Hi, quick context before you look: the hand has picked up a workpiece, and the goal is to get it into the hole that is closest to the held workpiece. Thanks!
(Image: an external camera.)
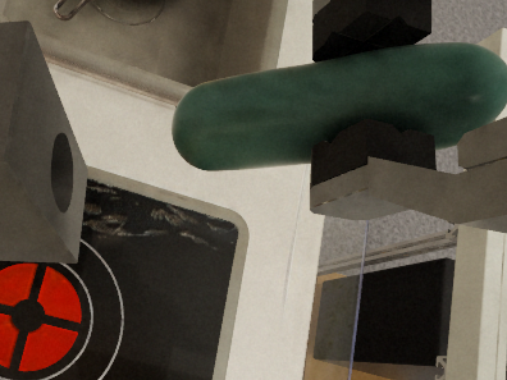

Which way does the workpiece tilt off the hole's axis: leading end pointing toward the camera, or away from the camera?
away
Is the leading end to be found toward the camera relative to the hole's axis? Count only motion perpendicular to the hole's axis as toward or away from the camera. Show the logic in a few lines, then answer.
Leading end at [172, 131], hole at [63, 172]
Gap along the axis ≈ 34.8 mm
Pushed straight in, it lands at [52, 133]
Its miss has a component of 9.1 px toward the camera
Scale that way ≈ 0.94 px/mm
Offset = 9.1 / 0.94 = 9.7 mm
=> yes
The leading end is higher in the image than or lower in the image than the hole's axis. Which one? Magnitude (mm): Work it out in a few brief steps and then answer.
Leading end at [172, 131], hole at [63, 172]
Gap along the axis ≈ 34.8 mm
Pushed straight in, it lands at [52, 133]
Its miss has a component of 38.5 px up in the image
Scale that way ≈ 3.38 px/mm
Offset = 38.5 / 3.38 = 11.4 mm
=> higher, 11.4 mm
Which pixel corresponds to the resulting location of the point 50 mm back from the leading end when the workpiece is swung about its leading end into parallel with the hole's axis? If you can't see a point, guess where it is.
[369, 127]
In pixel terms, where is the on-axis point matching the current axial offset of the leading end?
[173, 171]
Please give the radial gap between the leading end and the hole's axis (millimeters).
14.9 mm
